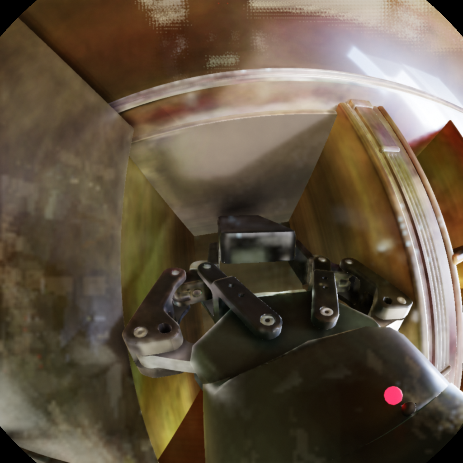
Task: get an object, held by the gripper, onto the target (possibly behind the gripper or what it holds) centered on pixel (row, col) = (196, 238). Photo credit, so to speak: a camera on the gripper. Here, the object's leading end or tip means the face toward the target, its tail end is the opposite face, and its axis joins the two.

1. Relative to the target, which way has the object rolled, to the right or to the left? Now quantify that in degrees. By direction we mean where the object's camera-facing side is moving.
7° right

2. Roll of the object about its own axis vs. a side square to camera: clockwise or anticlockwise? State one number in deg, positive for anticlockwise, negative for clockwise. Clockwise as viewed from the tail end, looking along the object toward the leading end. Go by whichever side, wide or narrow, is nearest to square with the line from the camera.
-9

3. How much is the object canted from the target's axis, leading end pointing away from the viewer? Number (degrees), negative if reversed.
-27

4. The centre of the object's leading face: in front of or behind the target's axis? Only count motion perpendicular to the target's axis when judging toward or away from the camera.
in front

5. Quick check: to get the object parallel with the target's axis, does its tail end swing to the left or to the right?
right

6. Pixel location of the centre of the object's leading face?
(246, 220)

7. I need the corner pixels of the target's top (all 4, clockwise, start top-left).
(120, 145), (338, 113), (288, 221), (193, 236)

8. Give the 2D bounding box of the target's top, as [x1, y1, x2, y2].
[120, 113, 338, 236]

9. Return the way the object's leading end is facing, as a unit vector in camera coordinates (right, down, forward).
[-0.01, -0.99, -0.16]

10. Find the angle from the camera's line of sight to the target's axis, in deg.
63

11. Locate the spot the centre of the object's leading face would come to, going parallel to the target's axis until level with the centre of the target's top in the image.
(241, 190)

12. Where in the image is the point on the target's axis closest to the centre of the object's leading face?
(243, 225)
